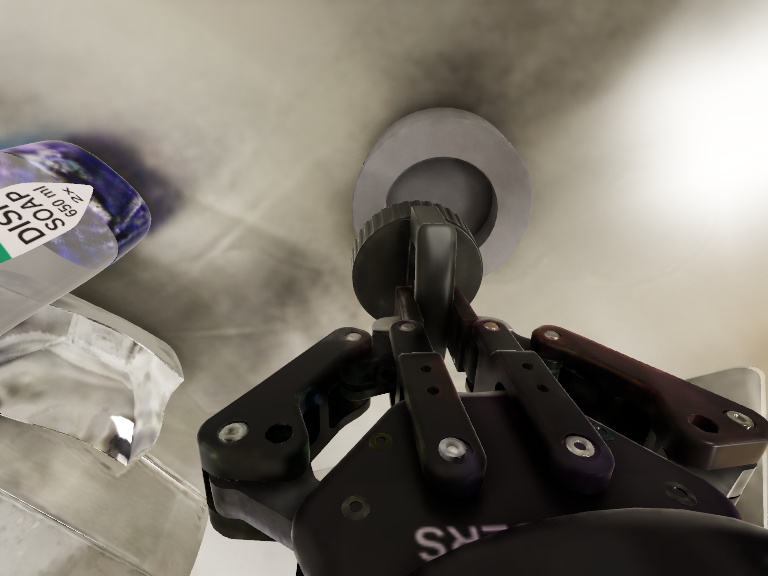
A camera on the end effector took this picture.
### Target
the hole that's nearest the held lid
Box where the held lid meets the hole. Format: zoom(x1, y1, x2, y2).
zoom(240, 80, 580, 420)
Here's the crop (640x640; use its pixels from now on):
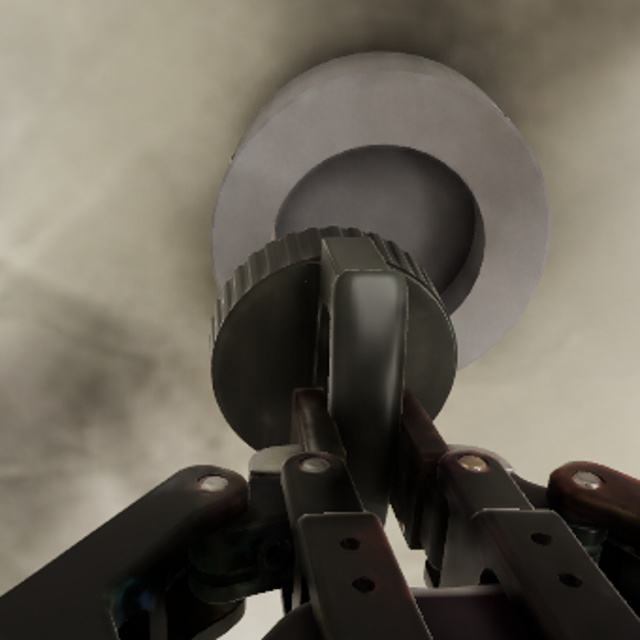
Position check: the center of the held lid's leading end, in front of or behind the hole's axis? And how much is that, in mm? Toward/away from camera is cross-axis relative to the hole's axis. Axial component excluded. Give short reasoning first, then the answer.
Leading end at [325, 338], hole at [376, 253]
Gap along the axis ≈ 37.4 mm
Pushed straight in, it lands at [326, 285]
Its miss has a component of 28.9 px away from the viewer
Scale that way ≈ 2.75 px/mm
Offset = 28.9 / 2.75 = 10.5 mm
Answer: Behind, 10.5 mm
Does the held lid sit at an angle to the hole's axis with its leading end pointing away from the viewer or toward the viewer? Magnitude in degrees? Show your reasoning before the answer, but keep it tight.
Leading end at [325, 338]
50 mm back along its center line: [351, 432]
If it were straight, that would be at [323, 438]
The difference has a component of 4.3 px toward the viewer
At about 3.37 px/mm, that's 4.3 / 3.37 = 1.3 mm
Its back end leans asin(1.3 / 50) = 1° that way, so its leading end points away from the viewer
Answer: Away, 1 degree
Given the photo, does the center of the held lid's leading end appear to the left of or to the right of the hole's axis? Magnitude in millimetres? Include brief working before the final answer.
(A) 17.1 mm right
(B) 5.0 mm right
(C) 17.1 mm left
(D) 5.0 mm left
Leading end at [325, 338], hole at [376, 253]
Gap along the axis ≈ 37.4 mm
Pushed straight in, it lands at [326, 285]
Its miss has a component of 51.1 px to the left
Scale that way ≈ 2.98 px/mm
Offset = 51.1 / 2.98 = 17.1 mm
Answer: C
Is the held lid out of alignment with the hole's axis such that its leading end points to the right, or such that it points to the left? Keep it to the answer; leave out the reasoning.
Left
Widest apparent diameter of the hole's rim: 215 px
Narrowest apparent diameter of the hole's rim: 198 px
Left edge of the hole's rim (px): [270, 260]
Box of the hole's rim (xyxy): [271, 145, 485, 344]
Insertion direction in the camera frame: [0.07, -0.55, 0.83]
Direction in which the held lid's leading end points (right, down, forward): [-0.06, -0.51, 0.86]
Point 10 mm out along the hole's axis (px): [377, 265]
